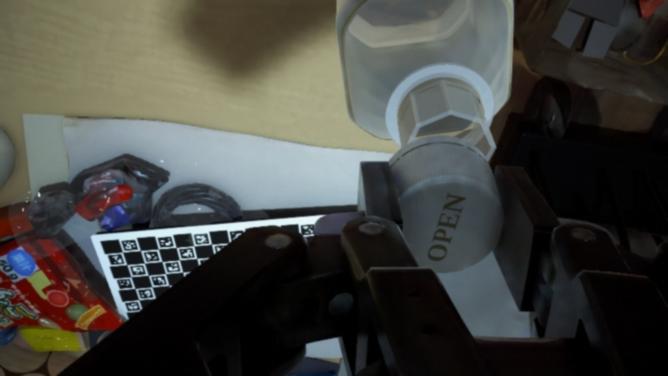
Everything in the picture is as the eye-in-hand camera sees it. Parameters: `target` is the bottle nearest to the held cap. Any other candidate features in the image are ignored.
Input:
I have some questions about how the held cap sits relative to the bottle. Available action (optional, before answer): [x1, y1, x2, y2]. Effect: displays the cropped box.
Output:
[340, 70, 540, 270]
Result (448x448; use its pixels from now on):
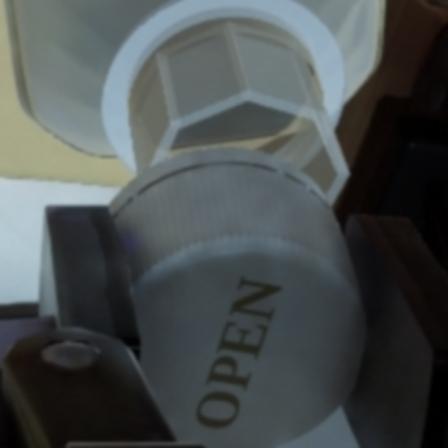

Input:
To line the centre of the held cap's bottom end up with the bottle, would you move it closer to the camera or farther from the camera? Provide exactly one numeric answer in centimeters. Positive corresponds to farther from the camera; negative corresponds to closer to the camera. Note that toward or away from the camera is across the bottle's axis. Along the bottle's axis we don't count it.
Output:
-0.7

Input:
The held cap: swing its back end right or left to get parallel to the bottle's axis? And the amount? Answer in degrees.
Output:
1° left

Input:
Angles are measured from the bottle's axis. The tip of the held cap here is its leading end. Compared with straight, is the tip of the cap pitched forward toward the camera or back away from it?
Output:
The tip is pitched back away from the camera.

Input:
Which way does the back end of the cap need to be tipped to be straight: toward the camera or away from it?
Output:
The back end needs to be tipped away from the camera.

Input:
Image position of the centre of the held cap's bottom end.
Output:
(213, 259)

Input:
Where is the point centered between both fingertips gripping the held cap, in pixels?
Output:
(218, 287)

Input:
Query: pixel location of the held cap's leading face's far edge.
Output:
(239, 359)

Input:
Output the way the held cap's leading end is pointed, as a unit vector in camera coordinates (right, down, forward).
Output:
[0.01, -0.50, 0.86]

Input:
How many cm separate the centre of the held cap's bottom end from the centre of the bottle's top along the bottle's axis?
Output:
0.6 cm

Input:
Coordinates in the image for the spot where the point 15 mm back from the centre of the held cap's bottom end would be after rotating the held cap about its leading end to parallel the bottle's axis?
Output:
(230, 337)

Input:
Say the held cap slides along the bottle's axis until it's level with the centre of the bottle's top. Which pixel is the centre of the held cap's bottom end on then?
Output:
(207, 233)
